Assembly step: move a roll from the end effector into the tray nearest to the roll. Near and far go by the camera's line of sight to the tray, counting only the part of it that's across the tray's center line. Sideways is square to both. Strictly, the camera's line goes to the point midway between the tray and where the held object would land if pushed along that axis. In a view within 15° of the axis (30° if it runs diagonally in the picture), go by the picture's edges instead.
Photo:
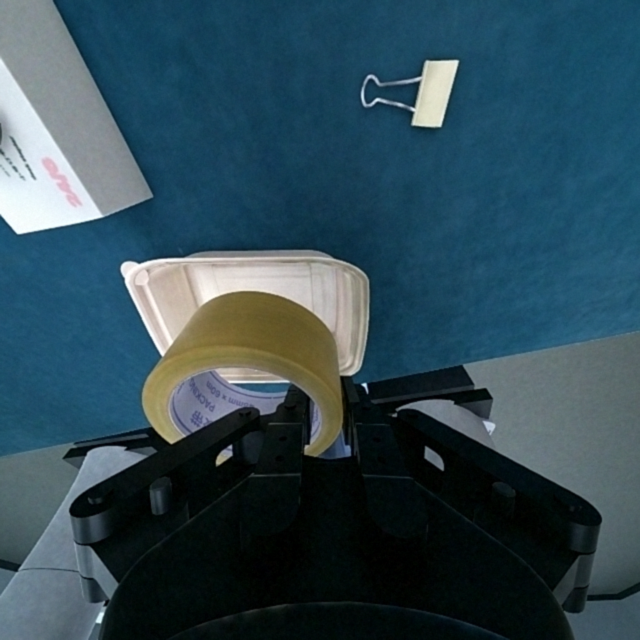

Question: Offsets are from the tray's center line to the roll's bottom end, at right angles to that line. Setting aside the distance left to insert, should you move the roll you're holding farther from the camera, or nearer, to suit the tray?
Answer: Farther
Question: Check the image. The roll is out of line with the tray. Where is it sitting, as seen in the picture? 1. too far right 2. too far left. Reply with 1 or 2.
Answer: 1
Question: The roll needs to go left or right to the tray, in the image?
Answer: Left
